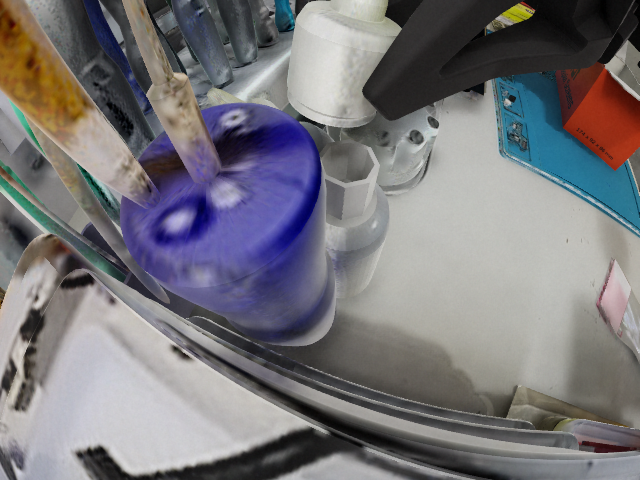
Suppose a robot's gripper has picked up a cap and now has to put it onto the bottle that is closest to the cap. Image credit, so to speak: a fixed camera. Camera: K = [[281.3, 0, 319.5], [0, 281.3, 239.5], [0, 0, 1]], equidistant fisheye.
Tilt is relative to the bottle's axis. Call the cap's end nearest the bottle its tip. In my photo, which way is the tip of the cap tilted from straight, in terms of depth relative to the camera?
Toward the camera
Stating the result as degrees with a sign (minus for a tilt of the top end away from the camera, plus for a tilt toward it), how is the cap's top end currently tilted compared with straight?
-4°
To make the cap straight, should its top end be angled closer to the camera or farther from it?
It should be angled closer to the camera.
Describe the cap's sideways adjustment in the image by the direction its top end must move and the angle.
Left, 12°
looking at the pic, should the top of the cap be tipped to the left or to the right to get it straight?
left
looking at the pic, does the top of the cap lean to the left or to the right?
right
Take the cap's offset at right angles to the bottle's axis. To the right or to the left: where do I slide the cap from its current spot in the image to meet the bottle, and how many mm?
To the right, 4.7 mm
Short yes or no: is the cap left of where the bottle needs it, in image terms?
Yes
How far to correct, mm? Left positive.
-4.7 mm
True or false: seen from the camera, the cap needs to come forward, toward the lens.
True
